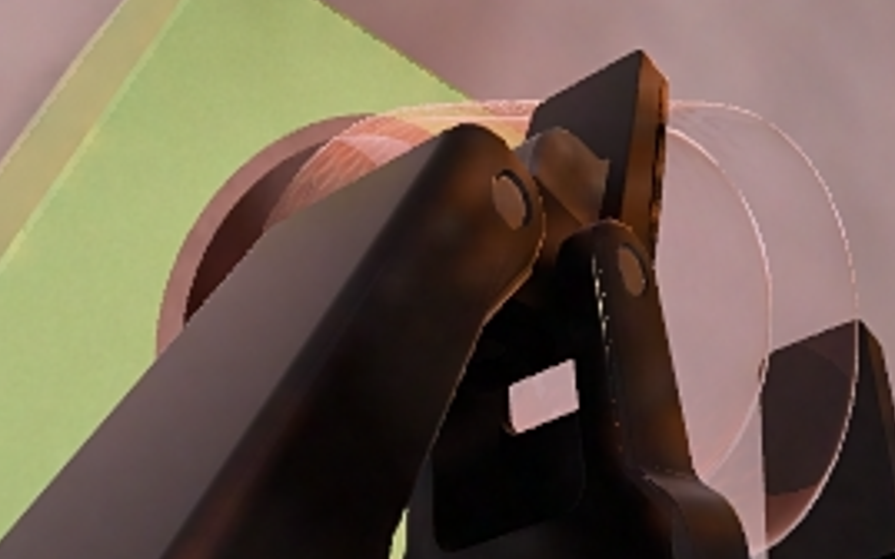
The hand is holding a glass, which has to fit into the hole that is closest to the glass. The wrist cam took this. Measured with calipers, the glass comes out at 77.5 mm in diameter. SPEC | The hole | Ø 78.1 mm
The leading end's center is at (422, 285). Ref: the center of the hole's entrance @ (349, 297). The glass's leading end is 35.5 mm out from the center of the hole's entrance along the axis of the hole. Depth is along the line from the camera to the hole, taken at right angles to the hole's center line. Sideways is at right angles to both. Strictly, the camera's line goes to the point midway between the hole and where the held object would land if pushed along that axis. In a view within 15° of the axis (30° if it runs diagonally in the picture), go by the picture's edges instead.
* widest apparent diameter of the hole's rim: 362 px
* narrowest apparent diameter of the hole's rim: 274 px
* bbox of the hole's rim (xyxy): [181, 135, 479, 479]
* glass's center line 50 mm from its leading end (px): (561, 298)
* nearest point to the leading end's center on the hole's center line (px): (428, 322)
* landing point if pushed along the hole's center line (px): (343, 265)
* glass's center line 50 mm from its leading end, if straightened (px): (573, 325)

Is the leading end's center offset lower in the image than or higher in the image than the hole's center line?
higher

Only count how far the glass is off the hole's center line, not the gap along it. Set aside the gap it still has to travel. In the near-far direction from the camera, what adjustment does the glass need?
Move it farther from the camera.

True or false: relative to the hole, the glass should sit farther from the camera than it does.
True

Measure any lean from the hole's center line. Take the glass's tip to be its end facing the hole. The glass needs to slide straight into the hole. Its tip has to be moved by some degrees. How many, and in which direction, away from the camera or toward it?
5 degrees, toward the camera.
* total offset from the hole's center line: 0.81 cm
